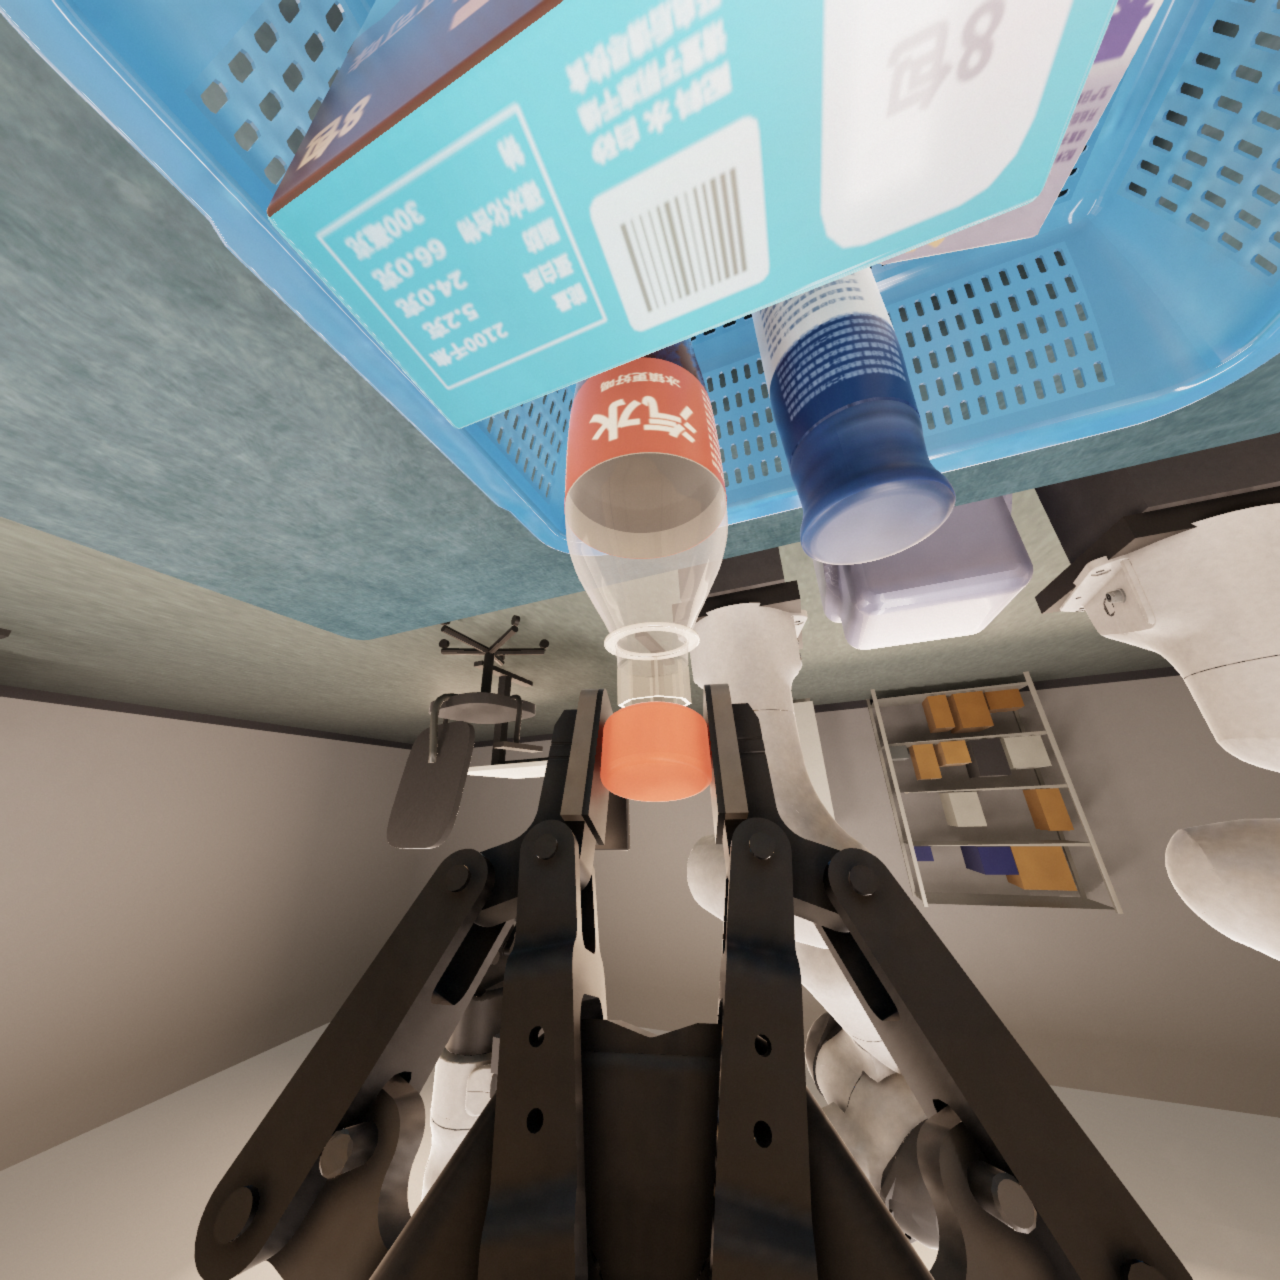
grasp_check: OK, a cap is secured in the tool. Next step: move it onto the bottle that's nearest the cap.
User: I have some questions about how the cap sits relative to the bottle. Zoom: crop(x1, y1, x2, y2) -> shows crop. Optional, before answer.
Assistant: crop(560, 640, 760, 840)
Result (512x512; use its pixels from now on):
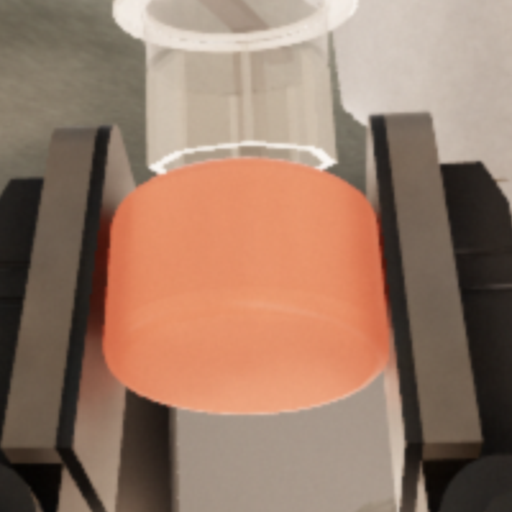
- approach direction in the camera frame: [-0.04, -0.93, 0.37]
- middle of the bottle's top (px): x=242, y=165
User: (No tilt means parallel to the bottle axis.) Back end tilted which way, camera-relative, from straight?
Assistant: Toward the camera.
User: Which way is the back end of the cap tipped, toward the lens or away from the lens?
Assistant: Toward the lens
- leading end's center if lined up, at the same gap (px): x=246, y=243
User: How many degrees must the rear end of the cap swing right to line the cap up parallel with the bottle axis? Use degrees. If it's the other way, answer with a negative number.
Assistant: 1
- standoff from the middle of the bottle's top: 9.9 mm
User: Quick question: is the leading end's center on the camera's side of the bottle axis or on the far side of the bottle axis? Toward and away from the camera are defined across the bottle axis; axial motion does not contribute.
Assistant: camera's side
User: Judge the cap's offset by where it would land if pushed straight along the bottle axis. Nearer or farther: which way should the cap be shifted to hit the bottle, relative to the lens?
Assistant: Farther
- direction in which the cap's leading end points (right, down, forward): [0.00, -0.76, 0.65]
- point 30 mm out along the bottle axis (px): x=255, y=417
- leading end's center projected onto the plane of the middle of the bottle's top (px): x=239, y=135
